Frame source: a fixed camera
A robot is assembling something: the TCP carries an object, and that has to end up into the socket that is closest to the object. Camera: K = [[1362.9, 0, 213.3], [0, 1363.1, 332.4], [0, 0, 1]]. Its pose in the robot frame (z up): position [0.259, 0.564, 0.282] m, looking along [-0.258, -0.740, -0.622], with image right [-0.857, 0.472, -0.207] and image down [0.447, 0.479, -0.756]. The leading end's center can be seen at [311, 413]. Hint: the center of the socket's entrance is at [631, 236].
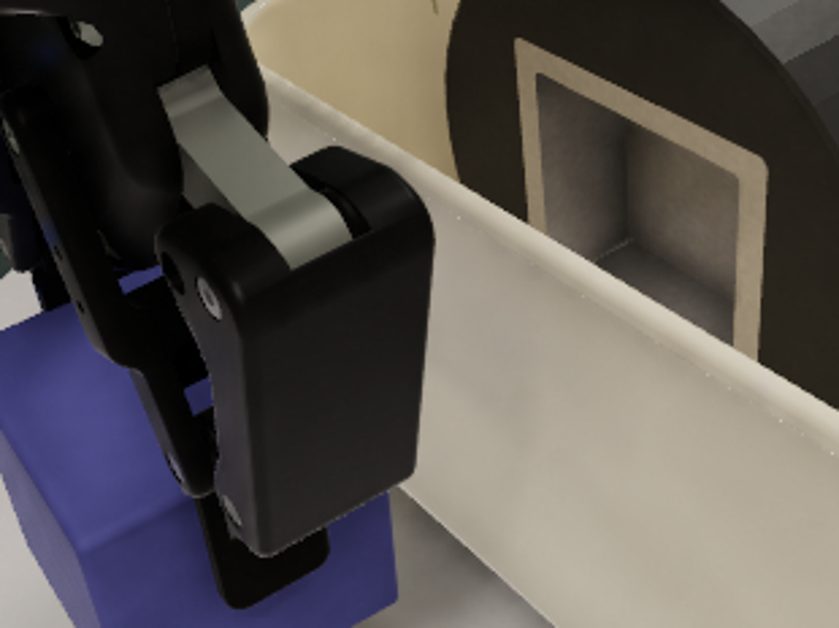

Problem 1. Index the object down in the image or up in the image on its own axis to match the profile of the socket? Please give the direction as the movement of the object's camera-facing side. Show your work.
Across its leading end, its midline runs from [239, 334] to [394, 506]
Matched to the socket, that would run from [241, 341] to [393, 498]
So it's rolled about 4° down in the image
Answer: Up
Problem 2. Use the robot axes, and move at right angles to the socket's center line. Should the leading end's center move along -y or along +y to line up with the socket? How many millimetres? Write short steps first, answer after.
Move down in the image ≈ -0.3 mm, along [0.00, 0.71, -0.71]
Move farther from the camera ≈ 2.5 mm, along [0.00, -0.71, -0.71]
y: -0.3 × 0.71 + 2.5 × -0.71 = -2.0 mm
Answer: 2.0 mm -y
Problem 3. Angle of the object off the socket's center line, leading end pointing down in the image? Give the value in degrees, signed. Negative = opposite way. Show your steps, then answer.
Leading end at [311, 413]
50 mm back along its center line: [90, 525]
If it were straight, that would be at [94, 533]
The difference has a component of 8.9 px up in the image
At about 5.2 px/mm, that's 8.9 / 5.2 = 1.7 mm
Its tail end leans asin(1.7 / 50) = 2° that way, so its leading end points down in the image
Answer: 2
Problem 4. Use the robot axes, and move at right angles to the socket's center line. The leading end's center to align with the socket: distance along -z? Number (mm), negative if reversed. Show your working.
Move down in the image ≈ -0.3 mm, along [0.00, 0.71, -0.71]
Move farther from the camera ≈ 2.5 mm, along [0.00, -0.71, -0.71]
z: -0.3 × -0.71 + 2.5 × -0.71 = -1.6 mm
Answer: 1.6
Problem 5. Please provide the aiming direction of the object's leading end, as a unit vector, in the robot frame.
[-1.00, 0.01, -0.03]
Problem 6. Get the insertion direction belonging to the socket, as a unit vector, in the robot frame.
[-1.00, 0.00, 0.00]
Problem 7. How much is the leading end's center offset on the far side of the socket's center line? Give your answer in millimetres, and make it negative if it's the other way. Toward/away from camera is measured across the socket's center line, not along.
-2.5
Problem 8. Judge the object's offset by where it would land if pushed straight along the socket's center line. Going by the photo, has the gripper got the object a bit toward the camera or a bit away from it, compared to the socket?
A bit toward the camera, 2.5 mm.
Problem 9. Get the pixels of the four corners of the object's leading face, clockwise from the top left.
[220, 227], [384, 393], [402, 602], [257, 428]
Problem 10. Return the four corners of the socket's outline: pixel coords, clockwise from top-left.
[534, 70], [739, 176], [731, 406], [549, 281]
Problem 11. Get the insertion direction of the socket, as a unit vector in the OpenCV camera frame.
[0.86, -0.45, 0.26]
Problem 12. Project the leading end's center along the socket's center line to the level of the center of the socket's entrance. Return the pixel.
[637, 234]
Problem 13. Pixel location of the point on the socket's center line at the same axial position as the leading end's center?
[307, 414]
